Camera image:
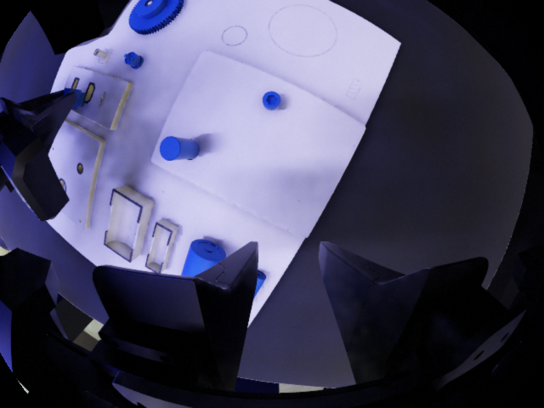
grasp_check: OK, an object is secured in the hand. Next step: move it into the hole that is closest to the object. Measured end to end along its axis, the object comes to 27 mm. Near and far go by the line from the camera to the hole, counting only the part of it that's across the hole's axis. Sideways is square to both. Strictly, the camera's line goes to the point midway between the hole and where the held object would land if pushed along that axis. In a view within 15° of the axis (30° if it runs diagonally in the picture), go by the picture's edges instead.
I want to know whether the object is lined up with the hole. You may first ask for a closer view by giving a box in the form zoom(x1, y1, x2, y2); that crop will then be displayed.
zoom(30, 60, 130, 160)
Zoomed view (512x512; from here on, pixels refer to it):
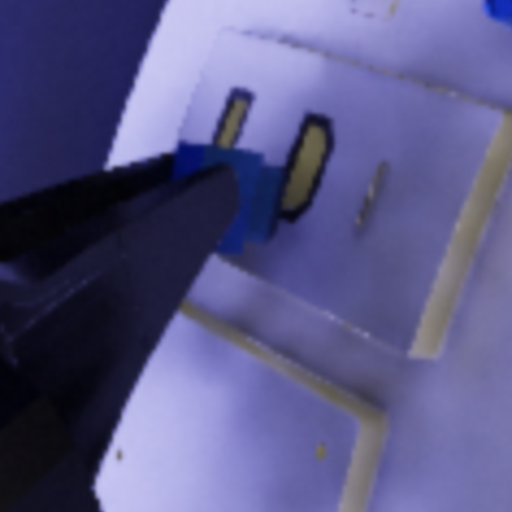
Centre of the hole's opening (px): [303, 168]
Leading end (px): [272, 204]
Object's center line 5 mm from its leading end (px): [255, 202]
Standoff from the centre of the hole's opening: 5.4 mm
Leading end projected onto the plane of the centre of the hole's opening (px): [289, 207]
